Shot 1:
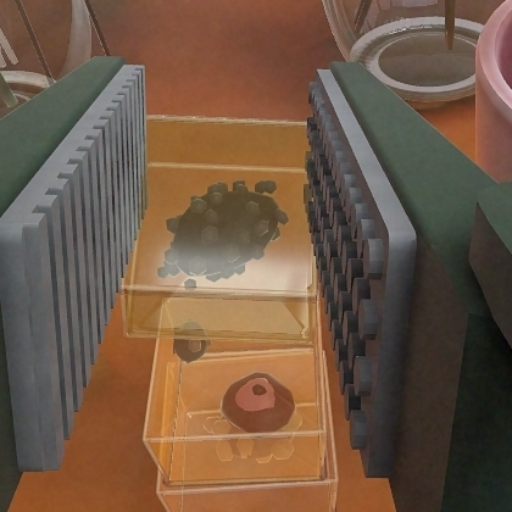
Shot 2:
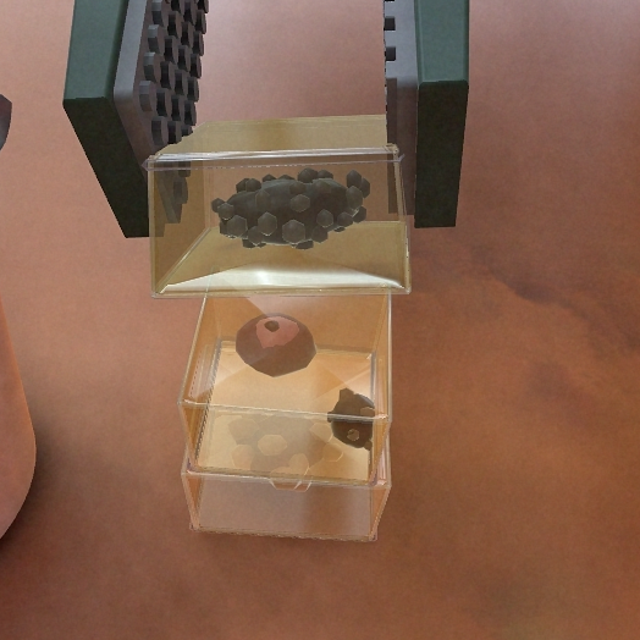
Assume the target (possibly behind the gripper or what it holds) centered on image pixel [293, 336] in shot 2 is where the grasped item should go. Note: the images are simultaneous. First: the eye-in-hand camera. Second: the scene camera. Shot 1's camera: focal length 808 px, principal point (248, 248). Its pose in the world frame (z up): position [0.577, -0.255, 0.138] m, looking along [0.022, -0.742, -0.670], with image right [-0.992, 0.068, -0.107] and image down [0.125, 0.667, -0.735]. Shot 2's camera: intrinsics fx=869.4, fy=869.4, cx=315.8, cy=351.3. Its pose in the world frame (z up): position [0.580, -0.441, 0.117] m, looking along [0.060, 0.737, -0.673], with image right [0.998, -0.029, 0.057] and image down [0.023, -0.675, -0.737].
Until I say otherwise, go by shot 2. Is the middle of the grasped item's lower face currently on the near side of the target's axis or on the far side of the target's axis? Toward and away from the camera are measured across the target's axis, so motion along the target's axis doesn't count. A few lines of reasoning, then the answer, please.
Shot 2: leading end at (294, 258), target at (293, 336)
Shot 1: leading end at (224, 249), target at (236, 358)
Let g be the gap along the axis, d the offset away from shot 2's camera, and s the offset to the right in shot 2
s ≈ -0.4 mm
In shot 2 it looks 9.9 mm out along the axis: 0.75 g + 0.66 d = 9.9
In shot 1 it looks 17.5 mm out along the axis: 0.65 g - 0.76 d + 0.09 s = 17.5
Solving: g = 19.1 mm, d = -6.7 mm
So: Near side
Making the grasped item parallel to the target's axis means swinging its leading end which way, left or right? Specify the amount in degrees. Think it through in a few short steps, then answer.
Leading end at (294, 258)
10 mm back along its center line: (290, 180)
If it were straight, that would be at (298, 191)
The difference has a component of 8.9 px left
At about 8.23 px/mm, that's 8.9 / 8.23 = 1.1 mm
Its top leans asin(1.1 / 10) = 6° that way, so its leading end points right
So: Left, 6 degrees
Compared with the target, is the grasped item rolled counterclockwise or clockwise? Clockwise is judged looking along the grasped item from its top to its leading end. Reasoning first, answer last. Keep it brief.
Across its leading end, its midline runs from (182, 261) to (410, 256)
Matched to the target, that would run from (181, 262) to (410, 255)
So it's rolled about 2° clockwise
So: Clockwise
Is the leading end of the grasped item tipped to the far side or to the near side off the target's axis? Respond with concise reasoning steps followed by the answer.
If it were straight, the grasped item would be seen about 54° from end-on
It's seen about 74° from end-on
Its top leans 74 - 54 = 20° to the far side, so its leading end points to the near side
So: Near side
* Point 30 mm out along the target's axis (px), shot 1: (212, 226)
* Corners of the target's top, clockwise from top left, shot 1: (160, 296), (319, 287), (328, 433), (140, 442)
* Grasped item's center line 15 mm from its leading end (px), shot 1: (223, 202)
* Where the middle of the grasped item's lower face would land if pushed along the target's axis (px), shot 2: (289, 367)
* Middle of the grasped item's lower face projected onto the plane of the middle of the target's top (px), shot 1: (238, 329)
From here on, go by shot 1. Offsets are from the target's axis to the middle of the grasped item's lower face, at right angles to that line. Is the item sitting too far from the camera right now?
Yes
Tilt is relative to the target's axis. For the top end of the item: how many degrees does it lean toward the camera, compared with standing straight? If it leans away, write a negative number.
+21°
